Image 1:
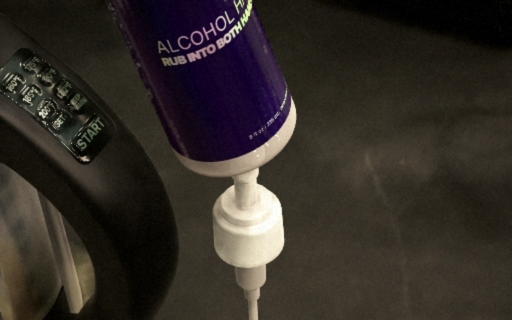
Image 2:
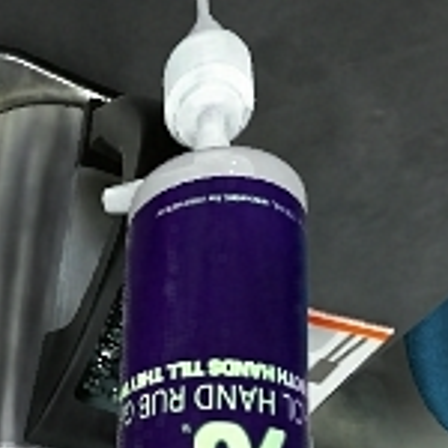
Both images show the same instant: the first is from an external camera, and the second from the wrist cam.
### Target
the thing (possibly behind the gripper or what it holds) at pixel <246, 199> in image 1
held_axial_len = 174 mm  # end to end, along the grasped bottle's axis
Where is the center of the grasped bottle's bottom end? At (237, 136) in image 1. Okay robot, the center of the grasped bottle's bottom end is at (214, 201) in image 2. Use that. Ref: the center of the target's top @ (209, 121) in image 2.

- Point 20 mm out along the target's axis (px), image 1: (243, 162)
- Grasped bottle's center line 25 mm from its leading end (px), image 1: (217, 87)
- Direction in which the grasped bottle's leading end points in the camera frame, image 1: [0.29, 0.69, 0.66]
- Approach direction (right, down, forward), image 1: [0.04, 0.70, 0.71]
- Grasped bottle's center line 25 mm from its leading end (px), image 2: (213, 281)
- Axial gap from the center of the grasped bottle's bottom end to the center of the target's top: 34.1 mm
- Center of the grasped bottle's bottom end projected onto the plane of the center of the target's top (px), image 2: (209, 126)
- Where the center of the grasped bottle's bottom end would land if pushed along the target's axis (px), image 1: (242, 199)
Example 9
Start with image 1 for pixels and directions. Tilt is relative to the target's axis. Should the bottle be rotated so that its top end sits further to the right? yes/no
yes
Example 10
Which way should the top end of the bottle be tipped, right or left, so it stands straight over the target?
It should be tipped right.
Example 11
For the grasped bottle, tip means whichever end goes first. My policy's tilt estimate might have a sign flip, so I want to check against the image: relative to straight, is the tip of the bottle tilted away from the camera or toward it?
The tip is tilted toward the camera.
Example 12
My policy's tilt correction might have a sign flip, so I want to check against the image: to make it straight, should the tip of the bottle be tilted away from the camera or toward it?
The tip should be tilted away from the camera.
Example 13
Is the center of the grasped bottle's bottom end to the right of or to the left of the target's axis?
Left
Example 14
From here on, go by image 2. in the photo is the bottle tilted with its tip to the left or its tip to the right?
right
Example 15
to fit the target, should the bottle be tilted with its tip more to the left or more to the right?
left
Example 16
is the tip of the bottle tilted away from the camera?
no
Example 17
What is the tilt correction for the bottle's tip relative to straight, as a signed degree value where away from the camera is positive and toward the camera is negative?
+14°
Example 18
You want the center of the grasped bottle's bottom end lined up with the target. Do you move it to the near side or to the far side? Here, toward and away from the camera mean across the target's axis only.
Near side
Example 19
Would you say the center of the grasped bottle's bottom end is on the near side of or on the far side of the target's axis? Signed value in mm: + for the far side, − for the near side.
1.6
